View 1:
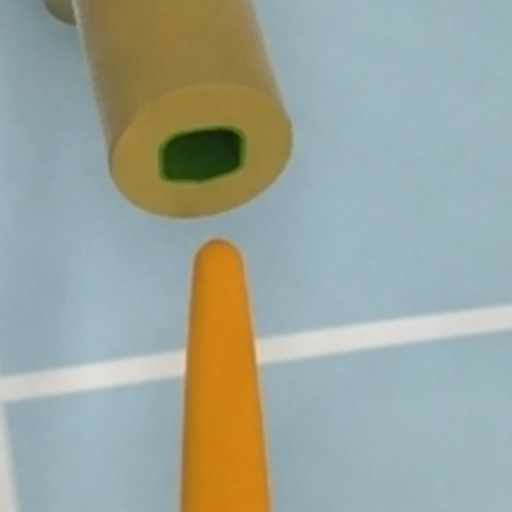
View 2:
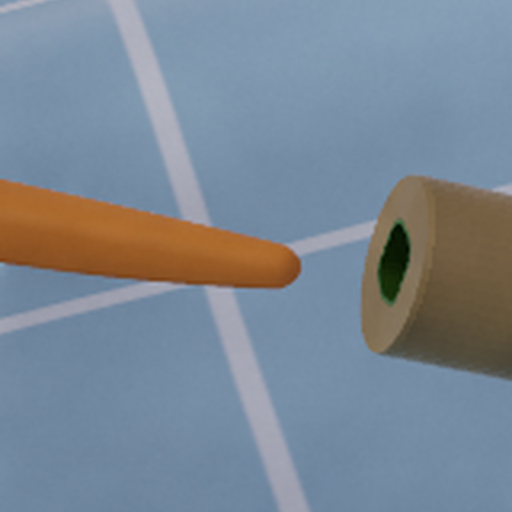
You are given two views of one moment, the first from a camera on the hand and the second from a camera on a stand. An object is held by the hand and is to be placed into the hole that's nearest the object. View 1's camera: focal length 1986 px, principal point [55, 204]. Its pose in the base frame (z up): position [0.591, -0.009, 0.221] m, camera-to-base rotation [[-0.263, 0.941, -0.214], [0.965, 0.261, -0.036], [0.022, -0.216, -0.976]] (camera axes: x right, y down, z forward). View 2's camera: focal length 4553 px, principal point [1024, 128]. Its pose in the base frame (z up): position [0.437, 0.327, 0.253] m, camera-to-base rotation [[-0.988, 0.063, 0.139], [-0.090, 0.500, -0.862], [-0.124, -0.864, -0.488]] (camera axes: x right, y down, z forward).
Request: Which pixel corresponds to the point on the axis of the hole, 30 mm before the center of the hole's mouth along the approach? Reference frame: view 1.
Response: [276, 438]
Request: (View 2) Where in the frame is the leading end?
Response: [300, 271]
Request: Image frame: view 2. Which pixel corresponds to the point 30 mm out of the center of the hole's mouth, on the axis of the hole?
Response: [61, 194]
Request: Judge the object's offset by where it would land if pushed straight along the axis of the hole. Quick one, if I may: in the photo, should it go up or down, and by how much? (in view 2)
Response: Up, 2.3 mm
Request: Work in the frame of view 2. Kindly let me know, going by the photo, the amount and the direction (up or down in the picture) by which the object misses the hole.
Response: Down, 2.3 mm
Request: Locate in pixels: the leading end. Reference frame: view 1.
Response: [217, 242]
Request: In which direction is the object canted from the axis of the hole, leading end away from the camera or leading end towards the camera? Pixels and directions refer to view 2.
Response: towards
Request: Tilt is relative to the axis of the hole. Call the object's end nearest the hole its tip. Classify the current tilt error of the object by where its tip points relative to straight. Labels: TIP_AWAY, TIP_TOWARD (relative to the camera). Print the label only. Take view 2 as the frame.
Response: TIP_TOWARD
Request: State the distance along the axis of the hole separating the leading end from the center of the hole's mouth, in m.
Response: 0.0077
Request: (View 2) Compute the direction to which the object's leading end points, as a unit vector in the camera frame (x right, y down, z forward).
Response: [0.95, 0.18, 0.25]
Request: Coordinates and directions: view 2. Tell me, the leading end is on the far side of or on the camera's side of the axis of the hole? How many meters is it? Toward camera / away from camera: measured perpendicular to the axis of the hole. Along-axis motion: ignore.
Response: 0.0012 m to the far side
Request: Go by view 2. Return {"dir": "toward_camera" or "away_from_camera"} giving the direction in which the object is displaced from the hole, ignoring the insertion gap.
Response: {"dir": "away_from_camera"}
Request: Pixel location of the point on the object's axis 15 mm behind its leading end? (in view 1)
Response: [221, 396]
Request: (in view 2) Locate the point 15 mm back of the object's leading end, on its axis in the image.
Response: [128, 240]
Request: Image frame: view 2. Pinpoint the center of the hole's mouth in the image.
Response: [393, 263]
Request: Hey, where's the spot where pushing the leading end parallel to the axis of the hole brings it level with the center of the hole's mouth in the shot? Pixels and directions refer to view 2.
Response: [384, 288]
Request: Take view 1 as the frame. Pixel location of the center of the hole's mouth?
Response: [202, 156]
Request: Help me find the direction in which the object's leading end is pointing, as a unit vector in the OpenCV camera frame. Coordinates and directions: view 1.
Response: [0.03, -0.81, 0.58]
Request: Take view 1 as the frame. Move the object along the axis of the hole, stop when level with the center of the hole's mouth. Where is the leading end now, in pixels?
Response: [200, 176]
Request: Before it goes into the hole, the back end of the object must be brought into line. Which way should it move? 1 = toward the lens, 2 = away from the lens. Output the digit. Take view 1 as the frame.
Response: 1
